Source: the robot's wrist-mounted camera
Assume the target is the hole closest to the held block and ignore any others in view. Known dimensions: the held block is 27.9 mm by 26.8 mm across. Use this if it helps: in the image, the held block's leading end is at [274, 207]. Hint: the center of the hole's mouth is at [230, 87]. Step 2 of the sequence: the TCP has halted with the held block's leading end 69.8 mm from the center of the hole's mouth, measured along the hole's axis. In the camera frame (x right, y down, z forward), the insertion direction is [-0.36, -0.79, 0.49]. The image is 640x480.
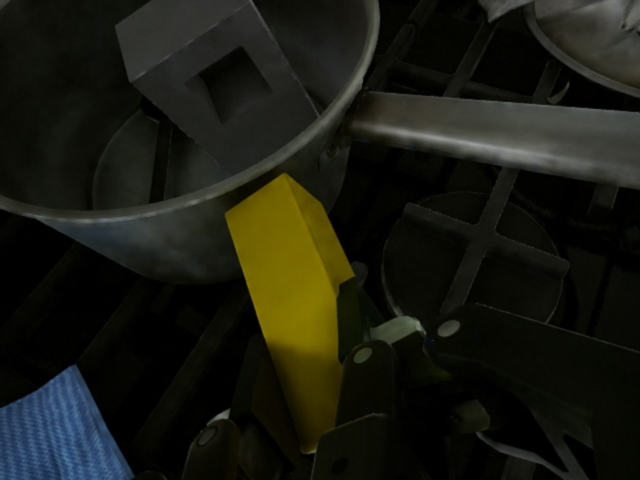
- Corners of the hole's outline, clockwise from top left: [183, 83], [241, 44], [274, 92], [221, 125]
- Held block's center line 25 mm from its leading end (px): [296, 263]
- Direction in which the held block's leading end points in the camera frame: [-0.35, -0.80, 0.49]
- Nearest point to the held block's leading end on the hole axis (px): [281, 207]
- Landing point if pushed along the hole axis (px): [224, 86]
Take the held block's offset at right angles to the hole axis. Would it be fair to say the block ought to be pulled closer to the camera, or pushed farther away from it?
pushed
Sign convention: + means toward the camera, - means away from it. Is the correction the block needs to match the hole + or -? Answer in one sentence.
The correction is -.
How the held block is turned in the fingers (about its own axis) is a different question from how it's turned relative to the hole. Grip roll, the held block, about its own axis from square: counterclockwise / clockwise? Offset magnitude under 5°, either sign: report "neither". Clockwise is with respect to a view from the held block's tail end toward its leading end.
neither
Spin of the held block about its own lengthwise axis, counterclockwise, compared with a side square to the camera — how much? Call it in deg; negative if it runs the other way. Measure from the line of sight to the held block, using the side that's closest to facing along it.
+21
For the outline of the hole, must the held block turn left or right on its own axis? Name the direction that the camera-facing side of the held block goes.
Right
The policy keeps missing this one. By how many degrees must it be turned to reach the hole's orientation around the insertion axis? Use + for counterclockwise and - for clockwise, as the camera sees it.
-6°
